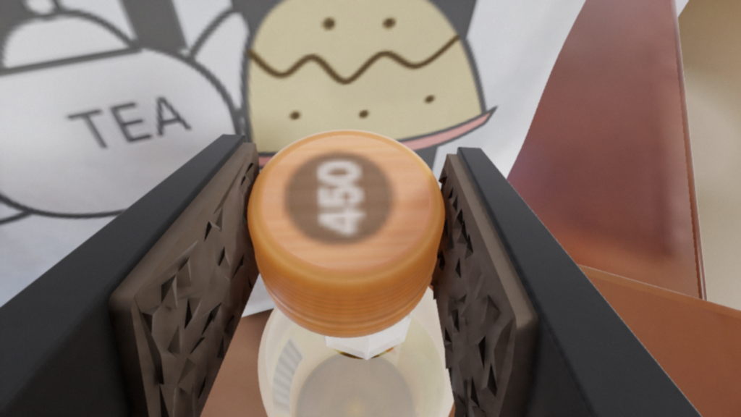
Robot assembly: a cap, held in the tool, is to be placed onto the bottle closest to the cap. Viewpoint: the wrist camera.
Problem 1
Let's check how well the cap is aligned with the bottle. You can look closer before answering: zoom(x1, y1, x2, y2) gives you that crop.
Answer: zoom(170, 67, 520, 417)
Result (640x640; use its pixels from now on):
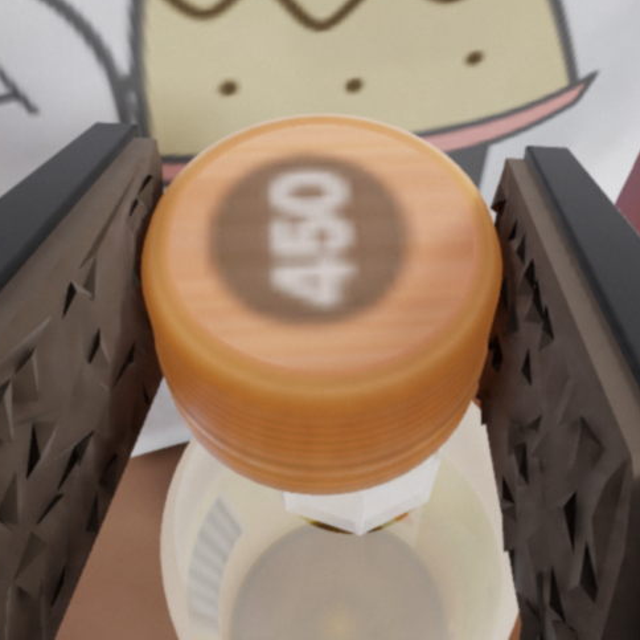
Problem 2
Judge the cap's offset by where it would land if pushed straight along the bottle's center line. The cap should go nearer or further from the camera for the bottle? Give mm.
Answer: Further, 4.2 mm.
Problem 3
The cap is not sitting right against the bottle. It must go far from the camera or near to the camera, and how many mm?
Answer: Far from the camera, by 4.2 mm.
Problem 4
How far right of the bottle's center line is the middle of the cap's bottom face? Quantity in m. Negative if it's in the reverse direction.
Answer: -0.0037
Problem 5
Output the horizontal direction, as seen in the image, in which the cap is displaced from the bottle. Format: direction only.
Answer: left
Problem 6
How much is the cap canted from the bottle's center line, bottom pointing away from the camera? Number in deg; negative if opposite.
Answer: -1
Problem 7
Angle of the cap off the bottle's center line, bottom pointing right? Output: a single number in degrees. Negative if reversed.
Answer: 0
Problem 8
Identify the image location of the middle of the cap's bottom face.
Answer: (324, 344)
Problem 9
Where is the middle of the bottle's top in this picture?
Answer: (355, 391)
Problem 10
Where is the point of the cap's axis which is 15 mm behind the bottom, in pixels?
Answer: (323, 260)
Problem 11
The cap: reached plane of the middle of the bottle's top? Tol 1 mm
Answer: No
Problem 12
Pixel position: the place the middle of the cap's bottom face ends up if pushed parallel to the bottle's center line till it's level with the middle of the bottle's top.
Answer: (324, 422)
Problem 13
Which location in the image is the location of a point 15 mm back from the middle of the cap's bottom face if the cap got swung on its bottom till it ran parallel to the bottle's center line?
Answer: (324, 262)
